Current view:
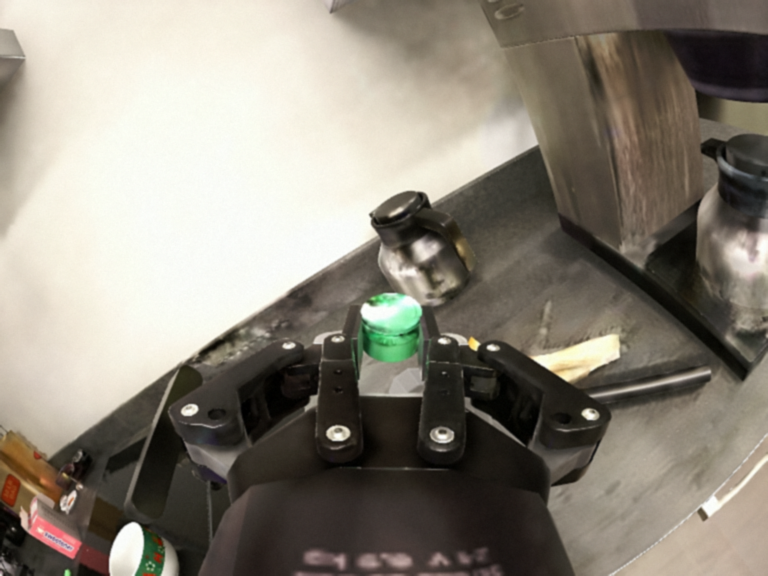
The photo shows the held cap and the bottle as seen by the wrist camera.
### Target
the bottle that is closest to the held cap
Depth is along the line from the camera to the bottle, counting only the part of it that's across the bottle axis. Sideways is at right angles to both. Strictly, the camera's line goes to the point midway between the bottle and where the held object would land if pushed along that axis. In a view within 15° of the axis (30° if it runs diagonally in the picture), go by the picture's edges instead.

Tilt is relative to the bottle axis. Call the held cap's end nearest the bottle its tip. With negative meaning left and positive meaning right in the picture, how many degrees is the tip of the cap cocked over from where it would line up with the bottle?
-25°

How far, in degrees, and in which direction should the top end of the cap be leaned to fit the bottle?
25° to the left

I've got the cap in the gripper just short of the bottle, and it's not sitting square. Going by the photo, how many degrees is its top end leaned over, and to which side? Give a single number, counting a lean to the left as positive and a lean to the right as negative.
-25°

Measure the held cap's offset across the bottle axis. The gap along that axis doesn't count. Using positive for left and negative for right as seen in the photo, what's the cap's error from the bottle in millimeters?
-6 mm

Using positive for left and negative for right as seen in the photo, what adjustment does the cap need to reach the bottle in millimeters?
+6 mm

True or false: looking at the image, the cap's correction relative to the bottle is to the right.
False

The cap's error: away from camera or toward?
Away from the camera.

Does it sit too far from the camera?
Yes.
